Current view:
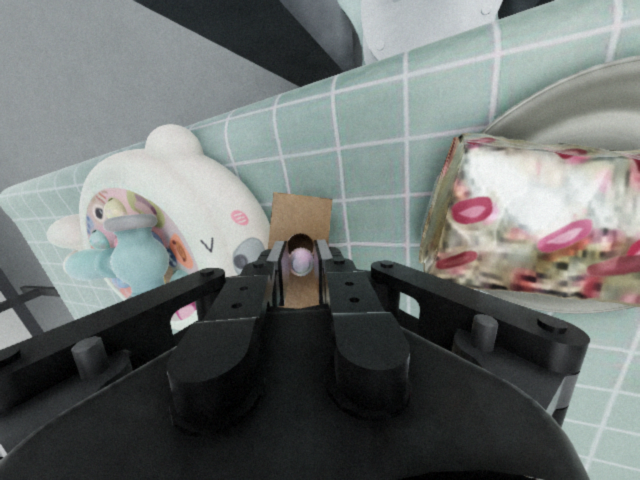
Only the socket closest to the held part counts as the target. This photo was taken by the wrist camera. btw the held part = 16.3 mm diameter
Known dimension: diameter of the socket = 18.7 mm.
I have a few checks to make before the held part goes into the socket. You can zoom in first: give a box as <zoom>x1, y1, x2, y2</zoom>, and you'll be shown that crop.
<zoom>250, 200, 350, 300</zoom>
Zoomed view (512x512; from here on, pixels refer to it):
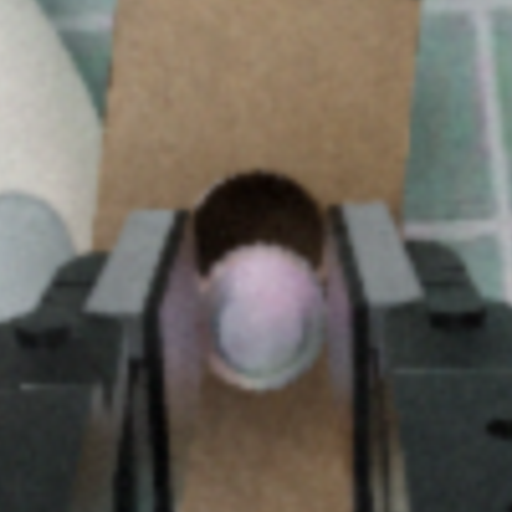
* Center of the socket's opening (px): (258, 244)
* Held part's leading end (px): (261, 307)
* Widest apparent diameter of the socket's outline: 150 px
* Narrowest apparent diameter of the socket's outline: 148 px
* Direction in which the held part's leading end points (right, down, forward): [-0.08, -0.01, 1.00]
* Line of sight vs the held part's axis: 5.7°
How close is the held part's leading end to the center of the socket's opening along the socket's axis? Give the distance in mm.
Can't tell exactly from nearly end-on: roughly 0 to 4 mm. A look from the side would settle it.
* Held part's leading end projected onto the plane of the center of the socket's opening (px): (261, 306)
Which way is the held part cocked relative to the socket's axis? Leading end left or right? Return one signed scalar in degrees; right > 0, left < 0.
0.4
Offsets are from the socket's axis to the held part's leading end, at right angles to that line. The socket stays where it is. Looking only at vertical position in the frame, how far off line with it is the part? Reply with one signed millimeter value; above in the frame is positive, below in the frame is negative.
-8 mm
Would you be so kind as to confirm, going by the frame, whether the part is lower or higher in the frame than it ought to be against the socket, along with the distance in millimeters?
Lower, 8 mm
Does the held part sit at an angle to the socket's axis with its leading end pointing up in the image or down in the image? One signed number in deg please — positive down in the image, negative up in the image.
0.6
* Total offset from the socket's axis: 8 mm
